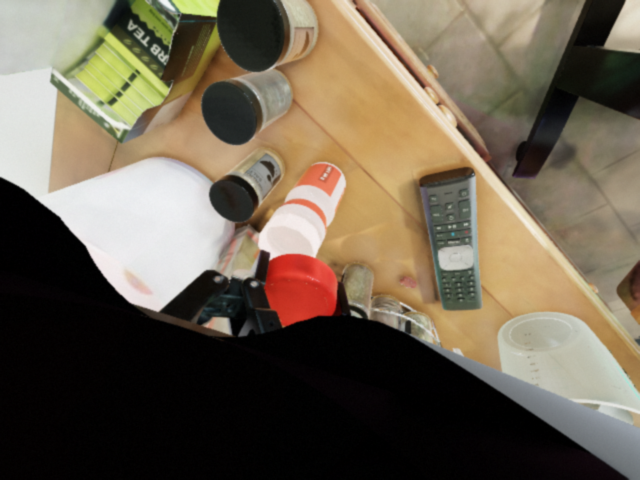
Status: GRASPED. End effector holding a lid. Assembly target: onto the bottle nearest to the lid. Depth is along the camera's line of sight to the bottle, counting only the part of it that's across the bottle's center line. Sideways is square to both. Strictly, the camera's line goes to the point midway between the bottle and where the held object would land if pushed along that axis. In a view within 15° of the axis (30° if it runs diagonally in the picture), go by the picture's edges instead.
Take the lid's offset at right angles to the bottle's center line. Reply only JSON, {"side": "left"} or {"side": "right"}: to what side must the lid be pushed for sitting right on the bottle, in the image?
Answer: {"side": "left"}
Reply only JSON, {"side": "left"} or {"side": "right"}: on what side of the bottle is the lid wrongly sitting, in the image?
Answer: {"side": "right"}
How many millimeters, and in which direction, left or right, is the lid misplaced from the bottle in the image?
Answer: 18.9 mm, right
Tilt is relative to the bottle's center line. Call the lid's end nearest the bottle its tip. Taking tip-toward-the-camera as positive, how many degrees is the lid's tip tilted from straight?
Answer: -4 degrees
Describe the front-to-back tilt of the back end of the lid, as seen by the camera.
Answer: Leaning toward the camera
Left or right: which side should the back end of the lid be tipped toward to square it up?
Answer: Left
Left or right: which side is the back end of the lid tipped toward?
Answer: Right
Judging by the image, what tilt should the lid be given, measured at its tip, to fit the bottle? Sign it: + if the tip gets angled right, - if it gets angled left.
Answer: 8°
